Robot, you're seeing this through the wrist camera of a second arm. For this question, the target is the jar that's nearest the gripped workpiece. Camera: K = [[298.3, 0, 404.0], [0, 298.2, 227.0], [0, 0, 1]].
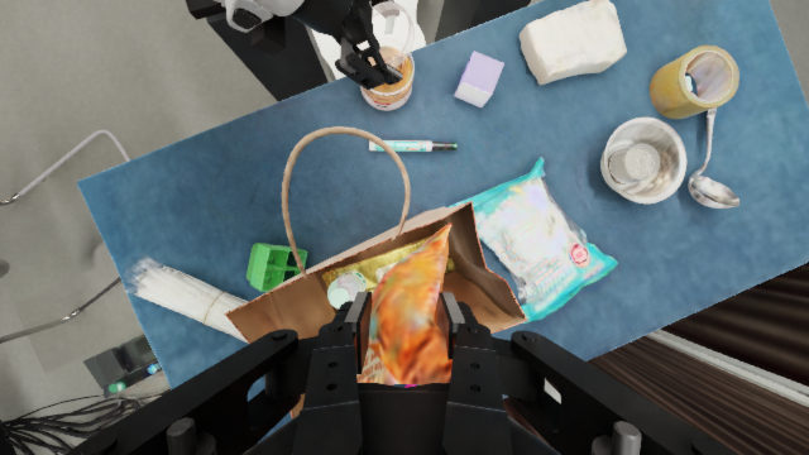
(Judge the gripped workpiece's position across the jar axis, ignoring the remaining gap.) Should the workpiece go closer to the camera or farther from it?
Closer

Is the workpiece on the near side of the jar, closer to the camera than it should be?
No

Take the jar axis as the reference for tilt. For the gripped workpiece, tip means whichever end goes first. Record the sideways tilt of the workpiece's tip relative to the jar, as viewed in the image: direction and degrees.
Right, 27°
